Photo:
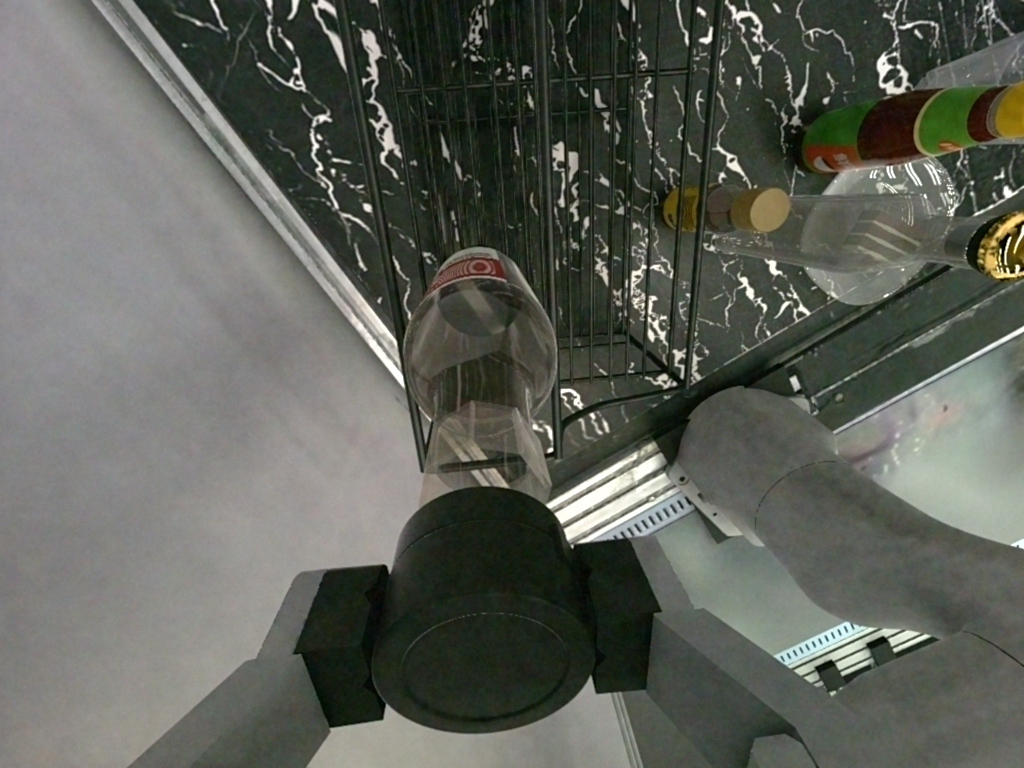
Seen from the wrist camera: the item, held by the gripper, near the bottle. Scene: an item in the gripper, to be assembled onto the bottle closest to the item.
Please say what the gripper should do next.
Tilt the item's rear end 2° toward the viewer, pivoting on its leading end. Move the item 0.5 mm to the right and 4.5 mm toward the viewer. Then push it straight on.

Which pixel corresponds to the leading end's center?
[482, 552]

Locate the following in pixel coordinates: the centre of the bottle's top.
[484, 499]

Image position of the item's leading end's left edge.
[396, 557]

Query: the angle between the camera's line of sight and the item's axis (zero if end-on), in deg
46°

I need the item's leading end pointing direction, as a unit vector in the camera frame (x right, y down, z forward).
[-0.08, -0.42, 0.90]

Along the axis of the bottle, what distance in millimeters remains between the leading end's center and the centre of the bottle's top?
10.8 mm

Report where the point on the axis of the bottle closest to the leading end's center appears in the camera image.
[485, 534]

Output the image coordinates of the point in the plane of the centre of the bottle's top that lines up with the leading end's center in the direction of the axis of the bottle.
[482, 516]

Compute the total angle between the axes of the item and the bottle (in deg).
3°
